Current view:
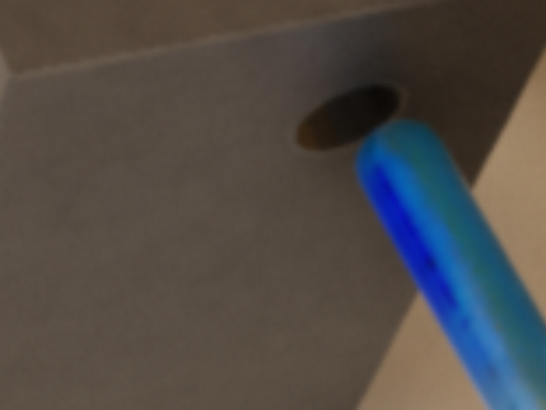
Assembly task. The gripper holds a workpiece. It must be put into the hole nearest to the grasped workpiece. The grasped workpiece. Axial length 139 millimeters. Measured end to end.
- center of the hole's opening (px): (348, 118)
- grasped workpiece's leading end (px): (388, 138)
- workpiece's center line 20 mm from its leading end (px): (472, 288)
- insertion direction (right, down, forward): [-0.36, -0.79, 0.50]
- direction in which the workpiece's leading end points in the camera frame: [-0.37, -0.69, 0.62]
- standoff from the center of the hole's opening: 3.4 mm
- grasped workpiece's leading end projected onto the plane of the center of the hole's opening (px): (375, 111)
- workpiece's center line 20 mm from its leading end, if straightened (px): (468, 306)

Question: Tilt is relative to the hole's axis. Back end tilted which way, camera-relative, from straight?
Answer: Toward the camera.

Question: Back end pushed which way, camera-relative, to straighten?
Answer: Away from the camera.

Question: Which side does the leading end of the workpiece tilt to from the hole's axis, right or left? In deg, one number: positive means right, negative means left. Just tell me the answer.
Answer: -3

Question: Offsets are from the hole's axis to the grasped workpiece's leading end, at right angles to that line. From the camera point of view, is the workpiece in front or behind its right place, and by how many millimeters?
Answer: Behind, 1.2 mm

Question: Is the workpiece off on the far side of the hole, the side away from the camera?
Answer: Yes
